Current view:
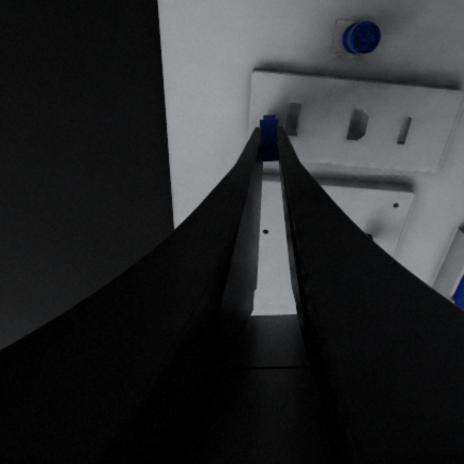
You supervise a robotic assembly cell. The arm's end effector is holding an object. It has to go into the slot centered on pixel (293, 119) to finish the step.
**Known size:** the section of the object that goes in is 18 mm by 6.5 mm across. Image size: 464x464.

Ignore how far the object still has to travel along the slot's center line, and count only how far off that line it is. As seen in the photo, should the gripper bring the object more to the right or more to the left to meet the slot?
It should bring it more to the right.

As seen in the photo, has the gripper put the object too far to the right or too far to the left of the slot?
It has put it too far to the left.

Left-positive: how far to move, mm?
-13 mm

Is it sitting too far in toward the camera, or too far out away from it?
Too far out away from it

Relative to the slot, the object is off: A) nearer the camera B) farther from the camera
B

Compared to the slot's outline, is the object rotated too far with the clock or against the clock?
against

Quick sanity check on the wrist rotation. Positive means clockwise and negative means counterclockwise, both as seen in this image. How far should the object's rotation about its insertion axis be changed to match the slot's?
8°

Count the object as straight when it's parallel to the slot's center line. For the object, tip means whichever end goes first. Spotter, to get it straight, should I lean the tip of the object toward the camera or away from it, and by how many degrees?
Away from the camera, 7°

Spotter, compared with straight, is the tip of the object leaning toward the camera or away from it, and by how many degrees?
Toward the camera, 7°

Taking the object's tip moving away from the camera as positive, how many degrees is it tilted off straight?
-7°
